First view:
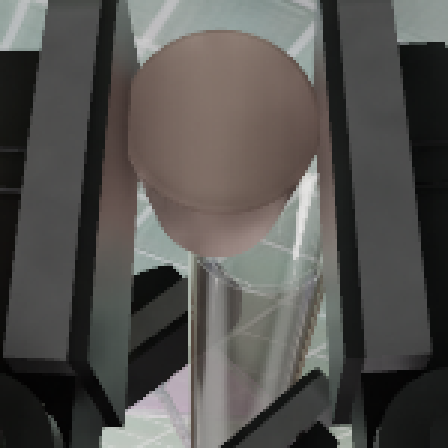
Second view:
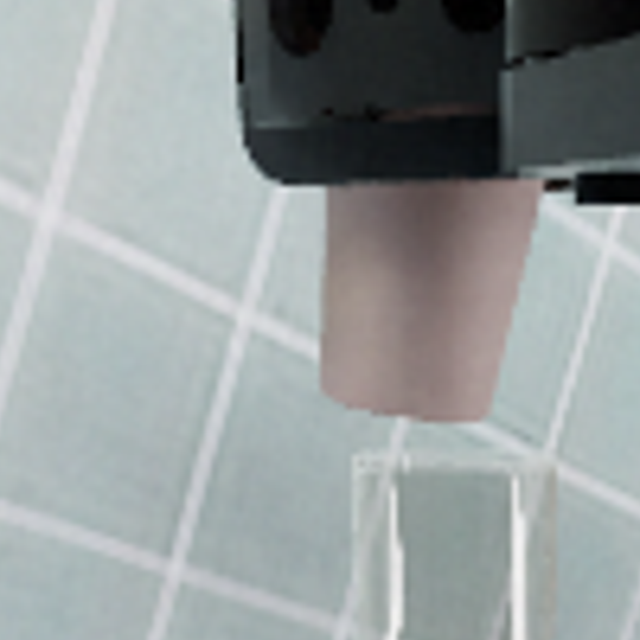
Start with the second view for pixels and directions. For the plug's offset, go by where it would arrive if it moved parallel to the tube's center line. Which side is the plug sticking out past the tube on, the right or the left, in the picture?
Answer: left
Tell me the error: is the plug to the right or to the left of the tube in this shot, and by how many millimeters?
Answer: To the left, 4.7 millimeters
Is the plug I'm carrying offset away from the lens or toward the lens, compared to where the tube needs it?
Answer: It's offset toward the lens.
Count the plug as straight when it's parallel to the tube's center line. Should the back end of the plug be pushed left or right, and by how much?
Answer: Left, 8°
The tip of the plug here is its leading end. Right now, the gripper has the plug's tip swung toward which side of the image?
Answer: Left
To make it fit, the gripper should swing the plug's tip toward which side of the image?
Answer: Right
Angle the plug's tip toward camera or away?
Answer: toward
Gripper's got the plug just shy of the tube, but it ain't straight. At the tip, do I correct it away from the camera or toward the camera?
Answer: Toward
